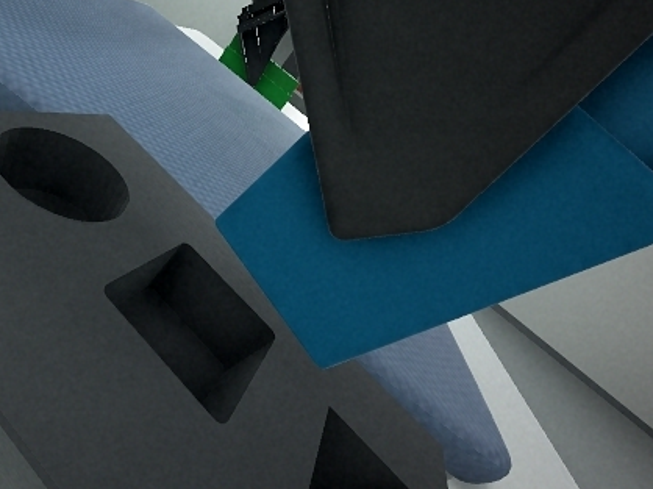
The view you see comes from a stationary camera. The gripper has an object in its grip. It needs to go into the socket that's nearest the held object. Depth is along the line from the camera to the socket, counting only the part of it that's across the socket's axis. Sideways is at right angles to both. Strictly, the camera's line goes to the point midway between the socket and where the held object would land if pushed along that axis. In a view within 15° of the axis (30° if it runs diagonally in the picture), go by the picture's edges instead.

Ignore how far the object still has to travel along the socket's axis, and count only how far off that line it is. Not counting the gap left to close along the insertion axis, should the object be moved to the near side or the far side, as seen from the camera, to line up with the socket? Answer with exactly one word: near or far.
near
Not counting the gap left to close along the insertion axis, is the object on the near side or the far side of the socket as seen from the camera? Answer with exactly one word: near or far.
far
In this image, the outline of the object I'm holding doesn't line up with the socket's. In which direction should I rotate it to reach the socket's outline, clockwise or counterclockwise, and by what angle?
Counterclockwise, 9°.
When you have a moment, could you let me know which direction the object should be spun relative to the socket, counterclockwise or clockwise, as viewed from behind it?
Counterclockwise
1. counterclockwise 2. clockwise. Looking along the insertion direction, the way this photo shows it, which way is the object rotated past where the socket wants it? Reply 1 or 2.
2
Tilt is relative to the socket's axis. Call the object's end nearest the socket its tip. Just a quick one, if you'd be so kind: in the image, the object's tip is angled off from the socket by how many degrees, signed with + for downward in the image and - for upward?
-5°
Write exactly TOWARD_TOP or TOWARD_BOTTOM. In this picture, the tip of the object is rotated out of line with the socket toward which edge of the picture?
TOWARD_TOP
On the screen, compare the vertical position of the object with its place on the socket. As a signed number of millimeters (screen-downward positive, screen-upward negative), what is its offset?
+6 mm
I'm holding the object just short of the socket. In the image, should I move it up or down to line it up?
up
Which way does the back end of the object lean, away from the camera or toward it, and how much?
Toward the camera, 2 degrees.
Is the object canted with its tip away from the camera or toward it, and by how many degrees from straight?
Tip away from the camera, 2°
